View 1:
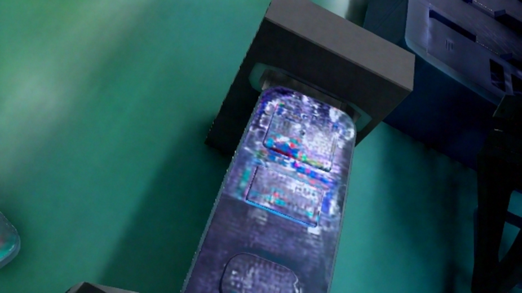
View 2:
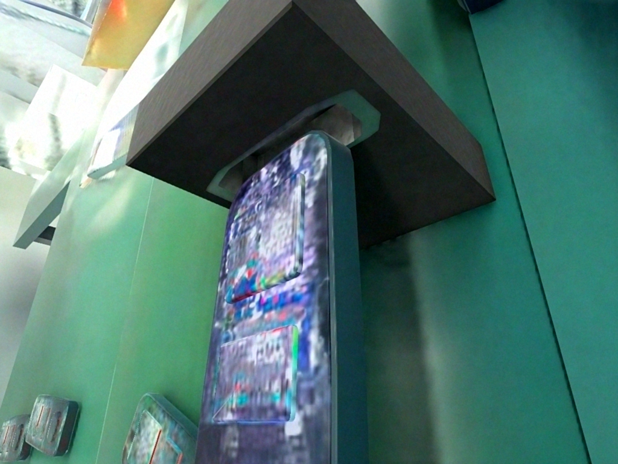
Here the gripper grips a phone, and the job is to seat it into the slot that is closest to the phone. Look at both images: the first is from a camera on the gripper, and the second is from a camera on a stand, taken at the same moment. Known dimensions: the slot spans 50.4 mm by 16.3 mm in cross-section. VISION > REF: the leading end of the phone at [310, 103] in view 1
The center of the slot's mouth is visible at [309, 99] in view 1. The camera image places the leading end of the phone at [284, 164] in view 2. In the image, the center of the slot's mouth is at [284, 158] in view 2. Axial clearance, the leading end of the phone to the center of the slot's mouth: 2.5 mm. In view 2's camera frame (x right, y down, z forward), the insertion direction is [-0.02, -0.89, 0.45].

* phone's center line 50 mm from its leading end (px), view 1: [286, 187]
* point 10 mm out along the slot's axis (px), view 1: [305, 114]
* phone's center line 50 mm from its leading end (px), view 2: [274, 344]
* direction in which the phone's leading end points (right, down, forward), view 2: [0.02, -0.89, 0.46]
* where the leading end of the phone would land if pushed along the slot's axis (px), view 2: [284, 156]
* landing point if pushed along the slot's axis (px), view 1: [311, 99]
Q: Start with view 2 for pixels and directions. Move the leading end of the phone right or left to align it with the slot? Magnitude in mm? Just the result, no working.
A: left, 0.2 mm
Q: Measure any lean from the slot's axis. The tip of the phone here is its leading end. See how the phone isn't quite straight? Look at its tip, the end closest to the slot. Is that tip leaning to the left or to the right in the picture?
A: Right
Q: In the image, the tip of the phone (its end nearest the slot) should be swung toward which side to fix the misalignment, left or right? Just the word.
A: left
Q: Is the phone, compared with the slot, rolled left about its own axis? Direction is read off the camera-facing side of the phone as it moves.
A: yes
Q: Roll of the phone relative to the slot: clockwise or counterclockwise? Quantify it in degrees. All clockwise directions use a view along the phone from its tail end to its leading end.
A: counterclockwise, 6°
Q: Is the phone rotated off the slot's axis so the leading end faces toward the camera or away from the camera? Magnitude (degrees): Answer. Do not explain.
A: 0°
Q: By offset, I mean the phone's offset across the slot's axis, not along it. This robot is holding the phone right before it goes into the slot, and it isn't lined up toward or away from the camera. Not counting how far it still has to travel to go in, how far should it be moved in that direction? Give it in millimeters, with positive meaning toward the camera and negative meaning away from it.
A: -0.9 mm
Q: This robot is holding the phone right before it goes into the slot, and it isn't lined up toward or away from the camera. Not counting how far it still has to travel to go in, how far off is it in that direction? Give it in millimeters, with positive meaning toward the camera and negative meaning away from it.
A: +0.9 mm
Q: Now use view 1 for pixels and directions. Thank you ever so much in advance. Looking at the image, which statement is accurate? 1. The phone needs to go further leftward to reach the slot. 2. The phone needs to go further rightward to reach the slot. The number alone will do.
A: 1
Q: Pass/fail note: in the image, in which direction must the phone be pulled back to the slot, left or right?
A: Left
